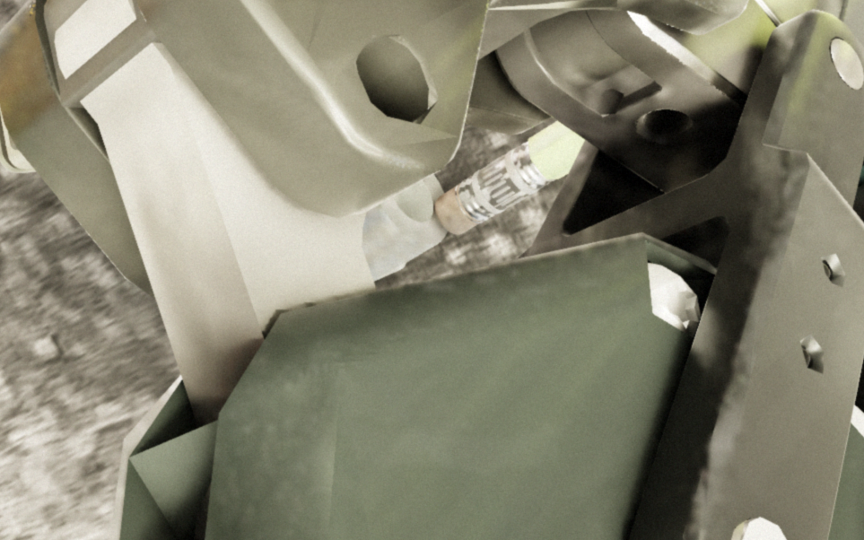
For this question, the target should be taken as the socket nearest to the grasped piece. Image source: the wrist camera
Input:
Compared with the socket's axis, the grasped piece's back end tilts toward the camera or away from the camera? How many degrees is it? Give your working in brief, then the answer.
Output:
If it were straight, the grasped piece would be seen about 57° from end-on
It's seen about 58° from end-on
Its back end leans 58 - 57 = 1° away from the camera, so its leading end points toward the camera
Final answer: away, 1°
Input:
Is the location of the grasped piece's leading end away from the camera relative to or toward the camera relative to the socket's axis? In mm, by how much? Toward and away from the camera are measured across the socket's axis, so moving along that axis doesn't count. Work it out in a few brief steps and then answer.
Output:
Leading end at [448, 216], socket at [411, 193]
Gap along the axis ≈ 0.5 mm
Pushed straight in, it lands at [446, 217]
Its miss has a component of 16.9 px away from the camera
Scale that way ≈ 3.52 px/mm
Offset = 16.9 / 3.52 = 4.8 mm
Final answer: away, 4.8 mm
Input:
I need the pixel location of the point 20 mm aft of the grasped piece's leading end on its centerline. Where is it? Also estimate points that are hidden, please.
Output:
[546, 157]
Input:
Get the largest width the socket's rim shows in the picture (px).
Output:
63 px
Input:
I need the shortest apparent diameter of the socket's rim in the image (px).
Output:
35 px
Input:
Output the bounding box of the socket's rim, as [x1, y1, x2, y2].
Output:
[388, 166, 433, 222]
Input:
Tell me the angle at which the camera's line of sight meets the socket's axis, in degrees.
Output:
56°
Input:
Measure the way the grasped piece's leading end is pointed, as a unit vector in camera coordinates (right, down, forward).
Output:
[-0.69, 0.43, 0.58]
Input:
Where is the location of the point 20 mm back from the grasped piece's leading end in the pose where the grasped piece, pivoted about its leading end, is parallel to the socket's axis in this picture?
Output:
[545, 157]
